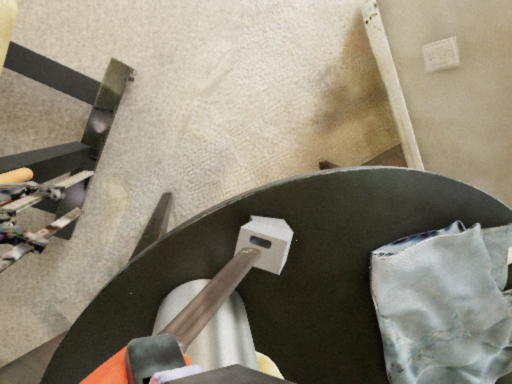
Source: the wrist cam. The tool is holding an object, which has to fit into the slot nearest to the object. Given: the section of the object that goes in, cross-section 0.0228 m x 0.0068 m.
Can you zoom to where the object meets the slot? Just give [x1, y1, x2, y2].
[210, 200, 310, 300]
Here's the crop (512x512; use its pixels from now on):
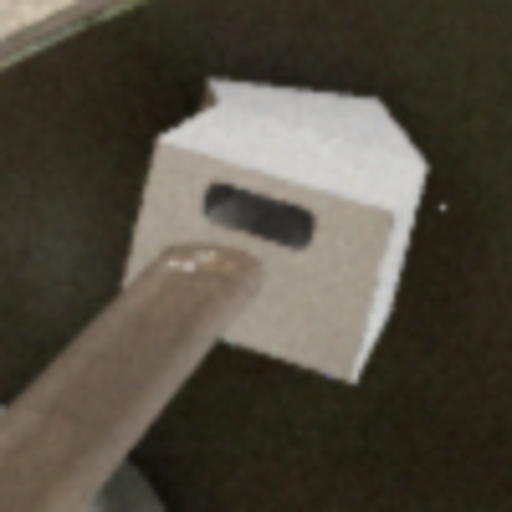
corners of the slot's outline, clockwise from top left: (208, 178), (319, 212), (309, 253), (198, 218)
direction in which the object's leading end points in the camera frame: [0.25, -0.07, 0.97]
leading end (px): (223, 257)
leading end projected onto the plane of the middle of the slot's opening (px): (225, 255)
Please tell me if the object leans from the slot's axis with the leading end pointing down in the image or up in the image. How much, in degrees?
up, 1 degree
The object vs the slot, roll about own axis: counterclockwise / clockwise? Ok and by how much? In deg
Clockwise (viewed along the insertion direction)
counterclockwise, 8 degrees
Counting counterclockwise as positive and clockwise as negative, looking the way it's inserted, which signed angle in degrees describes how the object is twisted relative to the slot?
8°
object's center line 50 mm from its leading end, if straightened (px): (149, 329)
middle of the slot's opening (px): (258, 215)
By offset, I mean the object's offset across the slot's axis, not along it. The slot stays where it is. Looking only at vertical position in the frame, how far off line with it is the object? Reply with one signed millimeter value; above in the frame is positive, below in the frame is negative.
-9.2 mm
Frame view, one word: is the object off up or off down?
down
